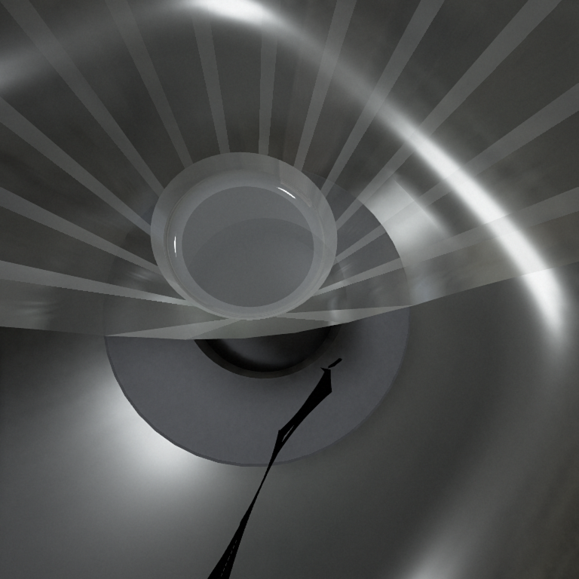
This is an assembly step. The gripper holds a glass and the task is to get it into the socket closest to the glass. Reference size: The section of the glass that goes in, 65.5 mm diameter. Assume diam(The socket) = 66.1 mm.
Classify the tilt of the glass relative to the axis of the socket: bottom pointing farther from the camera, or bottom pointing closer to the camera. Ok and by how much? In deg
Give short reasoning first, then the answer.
If it were straight, the glass would be seen about 25° from end-on
It's seen about 25° from end-on
Its tail end leans 25 - 25 = 0°
Answer: 0°

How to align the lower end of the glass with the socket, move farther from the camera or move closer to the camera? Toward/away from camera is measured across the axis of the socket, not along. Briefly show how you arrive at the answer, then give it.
Bottom at (251, 242), socket at (267, 291)
Gap along the axis ≈ 2.6 mm
Pushed straight in, it lands at (251, 245)
Its miss has a component of 47.9 px farther from the camera
Scale that way ≈ 2.3 px/mm
Offset = 47.9 / 2.3 = 20.8 mm
Answer: closer

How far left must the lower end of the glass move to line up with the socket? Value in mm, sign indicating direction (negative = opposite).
-3.4
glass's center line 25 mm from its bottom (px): (249, 205)
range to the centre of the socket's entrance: 8.5 cm
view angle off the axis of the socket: 12°
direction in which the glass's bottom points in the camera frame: [-0.16, 0.22, 0.96]
